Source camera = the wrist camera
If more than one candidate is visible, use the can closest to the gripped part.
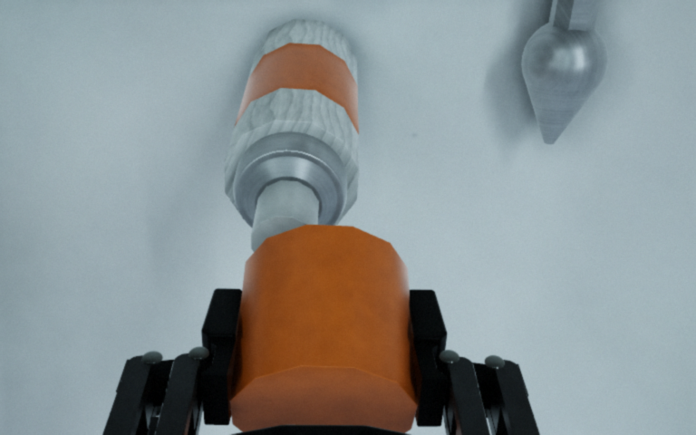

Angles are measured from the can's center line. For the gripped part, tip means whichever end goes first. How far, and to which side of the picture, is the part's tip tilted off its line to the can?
2° to the left
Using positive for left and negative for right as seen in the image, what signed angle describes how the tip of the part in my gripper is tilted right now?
2°
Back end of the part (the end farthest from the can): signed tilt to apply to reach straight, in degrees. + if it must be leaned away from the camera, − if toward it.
-14°
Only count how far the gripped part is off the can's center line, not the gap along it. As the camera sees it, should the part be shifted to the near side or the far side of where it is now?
the near side
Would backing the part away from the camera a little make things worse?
Yes
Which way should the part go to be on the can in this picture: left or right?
left
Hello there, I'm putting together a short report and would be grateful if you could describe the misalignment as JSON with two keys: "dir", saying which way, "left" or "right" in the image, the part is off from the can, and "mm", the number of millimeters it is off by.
{"dir": "right", "mm": 12.2}
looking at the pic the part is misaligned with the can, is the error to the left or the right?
to the right
